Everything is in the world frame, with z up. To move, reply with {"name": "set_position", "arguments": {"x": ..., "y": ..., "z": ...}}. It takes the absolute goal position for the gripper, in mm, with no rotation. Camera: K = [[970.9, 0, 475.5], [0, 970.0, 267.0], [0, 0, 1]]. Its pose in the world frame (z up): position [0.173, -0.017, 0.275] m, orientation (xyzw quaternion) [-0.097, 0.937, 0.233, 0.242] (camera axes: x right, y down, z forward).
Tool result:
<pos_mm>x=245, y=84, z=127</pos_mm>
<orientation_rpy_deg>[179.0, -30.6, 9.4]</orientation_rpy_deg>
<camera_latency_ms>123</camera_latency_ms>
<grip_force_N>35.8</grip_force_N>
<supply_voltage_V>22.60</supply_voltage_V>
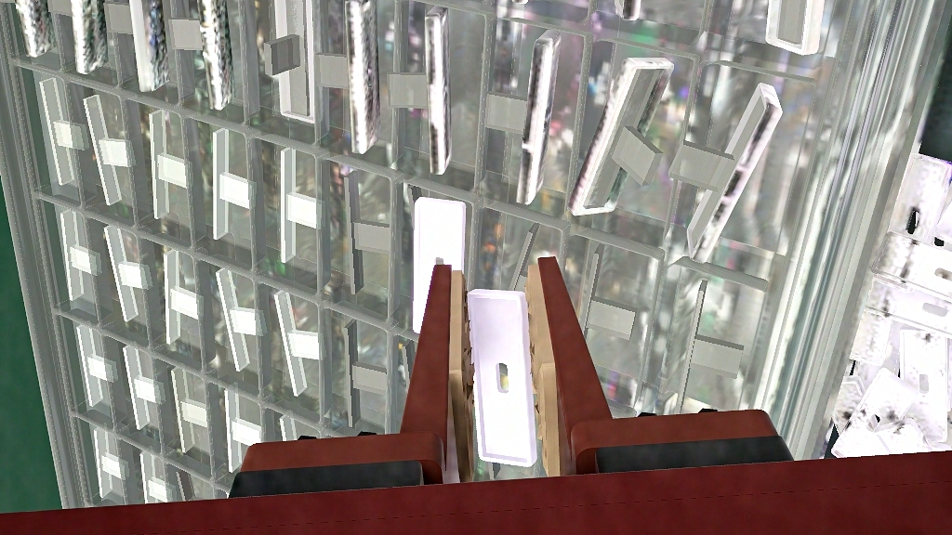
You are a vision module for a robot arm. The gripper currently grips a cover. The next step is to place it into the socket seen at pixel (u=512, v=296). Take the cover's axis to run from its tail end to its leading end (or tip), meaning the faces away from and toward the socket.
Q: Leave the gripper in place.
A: {"name": "set_position", "arguments": {"x": 245, "y": 84, "z": 127}}
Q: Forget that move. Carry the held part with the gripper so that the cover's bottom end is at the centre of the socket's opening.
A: {"name": "set_position", "arguments": {"x": 261, "y": 87, "z": 94}}
